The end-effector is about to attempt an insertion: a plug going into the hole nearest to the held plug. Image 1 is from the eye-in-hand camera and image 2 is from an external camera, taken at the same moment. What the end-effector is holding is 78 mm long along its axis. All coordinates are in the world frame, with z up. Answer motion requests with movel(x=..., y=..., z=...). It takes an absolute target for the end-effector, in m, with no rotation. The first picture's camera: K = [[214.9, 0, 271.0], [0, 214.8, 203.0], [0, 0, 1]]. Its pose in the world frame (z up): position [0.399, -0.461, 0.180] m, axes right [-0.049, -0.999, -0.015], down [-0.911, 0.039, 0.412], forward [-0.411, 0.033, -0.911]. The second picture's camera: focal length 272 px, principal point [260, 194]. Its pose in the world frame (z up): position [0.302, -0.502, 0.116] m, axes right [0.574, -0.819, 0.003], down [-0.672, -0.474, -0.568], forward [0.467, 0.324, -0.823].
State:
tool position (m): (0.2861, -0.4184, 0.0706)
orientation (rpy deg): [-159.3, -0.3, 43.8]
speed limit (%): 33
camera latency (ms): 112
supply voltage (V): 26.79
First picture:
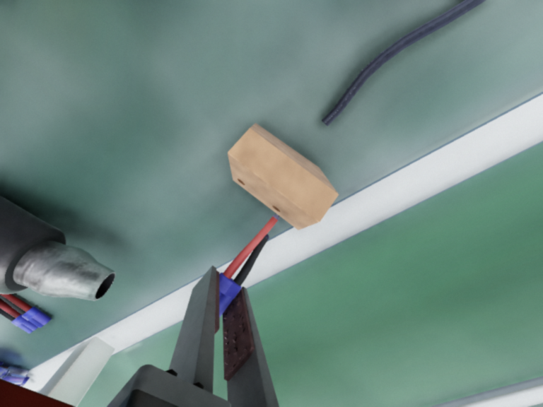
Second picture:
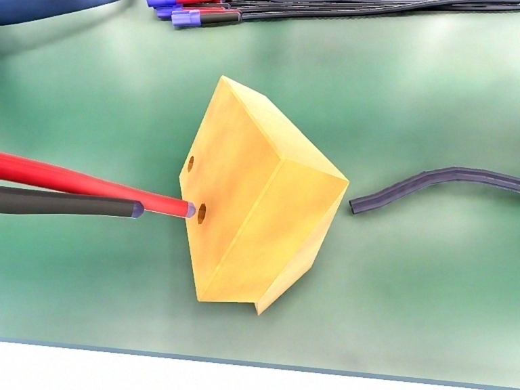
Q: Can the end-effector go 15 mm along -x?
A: movel(x=0.2711, y=-0.4184, z=0.0706)
